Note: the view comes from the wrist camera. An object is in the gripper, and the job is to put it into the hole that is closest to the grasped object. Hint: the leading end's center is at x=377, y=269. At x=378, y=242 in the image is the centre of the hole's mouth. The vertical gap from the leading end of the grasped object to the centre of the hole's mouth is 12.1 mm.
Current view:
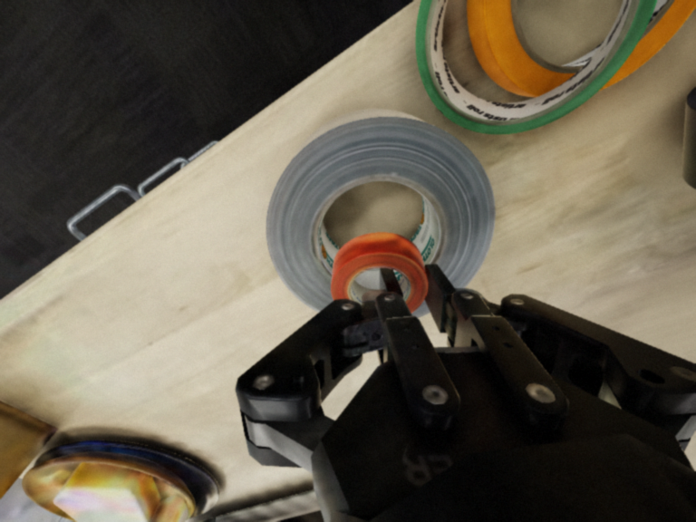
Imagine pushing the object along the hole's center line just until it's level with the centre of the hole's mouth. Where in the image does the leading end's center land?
x=375, y=259
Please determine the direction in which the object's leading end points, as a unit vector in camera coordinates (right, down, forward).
[0.00, -0.61, 0.79]
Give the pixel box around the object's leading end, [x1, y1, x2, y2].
[332, 231, 422, 300]
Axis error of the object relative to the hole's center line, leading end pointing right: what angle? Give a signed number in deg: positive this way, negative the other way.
2
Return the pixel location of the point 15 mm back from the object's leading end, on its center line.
x=379, y=286
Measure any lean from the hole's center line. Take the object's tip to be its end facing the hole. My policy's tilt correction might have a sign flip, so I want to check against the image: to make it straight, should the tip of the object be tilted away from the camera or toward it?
The tip should be tilted away from the camera.
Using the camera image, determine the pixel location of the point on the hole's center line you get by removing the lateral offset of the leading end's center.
x=380, y=252
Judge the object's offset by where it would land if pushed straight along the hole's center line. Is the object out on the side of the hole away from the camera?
Yes
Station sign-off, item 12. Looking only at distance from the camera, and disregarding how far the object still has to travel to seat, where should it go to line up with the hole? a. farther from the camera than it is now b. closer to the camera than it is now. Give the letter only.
b
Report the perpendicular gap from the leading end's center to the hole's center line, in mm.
12.2 mm
